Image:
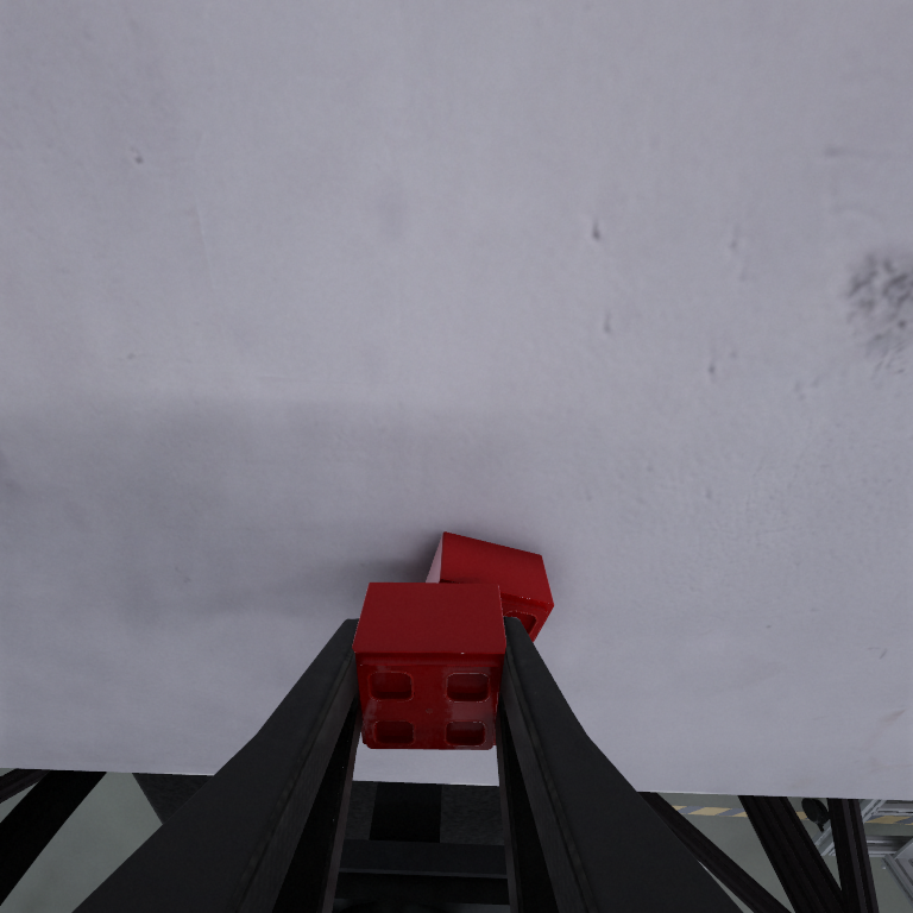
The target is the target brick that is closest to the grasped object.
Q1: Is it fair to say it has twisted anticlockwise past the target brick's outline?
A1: Yes
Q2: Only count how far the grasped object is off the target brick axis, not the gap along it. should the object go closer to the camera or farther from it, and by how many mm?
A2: farther from the camera, 7 mm
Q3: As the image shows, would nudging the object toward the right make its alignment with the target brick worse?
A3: No
